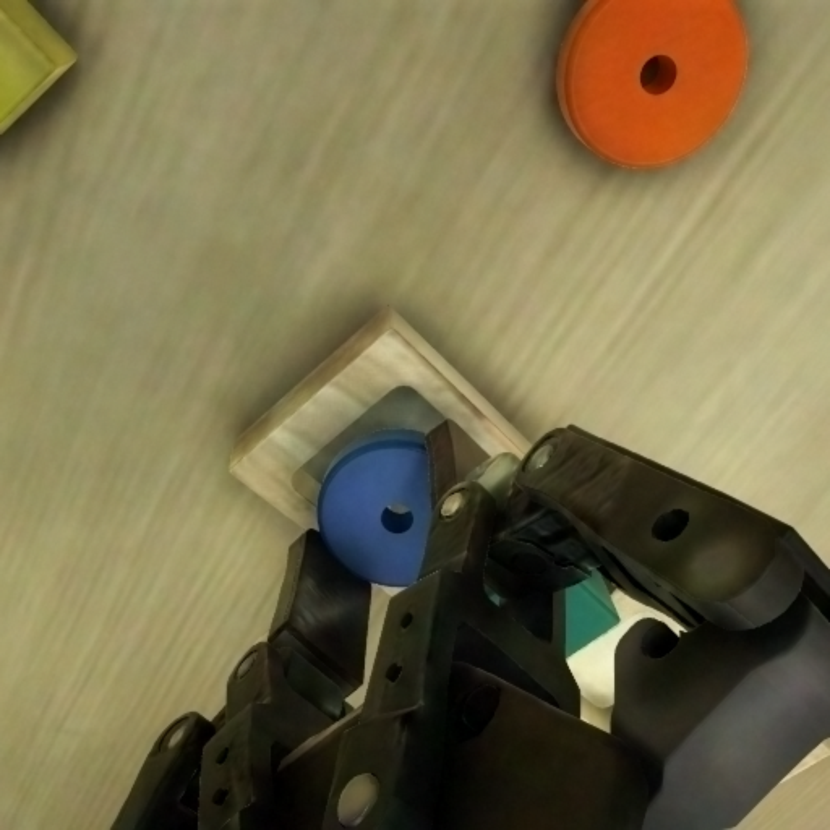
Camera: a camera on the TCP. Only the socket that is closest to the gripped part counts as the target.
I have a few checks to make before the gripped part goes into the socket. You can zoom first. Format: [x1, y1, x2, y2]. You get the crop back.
[140, 250, 500, 610]
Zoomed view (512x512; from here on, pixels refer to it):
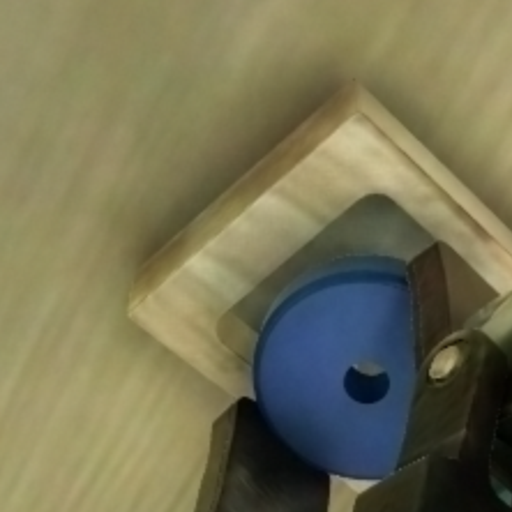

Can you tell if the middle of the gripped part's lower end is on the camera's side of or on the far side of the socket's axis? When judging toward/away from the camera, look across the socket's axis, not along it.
Far side

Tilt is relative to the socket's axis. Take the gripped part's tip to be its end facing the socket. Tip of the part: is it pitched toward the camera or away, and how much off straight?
Away, 10.3°

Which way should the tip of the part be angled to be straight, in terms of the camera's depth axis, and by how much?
Toward the camera, 10.3°

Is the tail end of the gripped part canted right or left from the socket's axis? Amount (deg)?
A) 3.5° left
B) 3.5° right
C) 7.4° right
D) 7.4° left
D

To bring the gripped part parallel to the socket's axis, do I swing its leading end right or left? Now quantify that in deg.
Left, 7.4°

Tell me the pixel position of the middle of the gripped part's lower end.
(371, 355)

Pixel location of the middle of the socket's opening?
(368, 327)

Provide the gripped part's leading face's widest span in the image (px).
222 px

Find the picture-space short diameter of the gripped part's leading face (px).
200 px

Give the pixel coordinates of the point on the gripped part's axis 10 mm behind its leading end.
(366, 382)

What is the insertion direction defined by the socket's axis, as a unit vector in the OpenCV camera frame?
[-0.09, -0.49, 0.87]

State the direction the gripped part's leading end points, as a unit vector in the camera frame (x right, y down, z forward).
[0.06, -0.34, 0.94]

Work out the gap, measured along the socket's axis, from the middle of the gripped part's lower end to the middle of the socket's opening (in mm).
6 mm

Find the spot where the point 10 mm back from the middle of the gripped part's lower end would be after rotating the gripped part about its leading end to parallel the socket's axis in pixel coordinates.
(375, 390)

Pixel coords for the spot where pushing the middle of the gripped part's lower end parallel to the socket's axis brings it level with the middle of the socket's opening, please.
(368, 335)

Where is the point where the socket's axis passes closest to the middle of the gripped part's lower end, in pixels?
(371, 347)
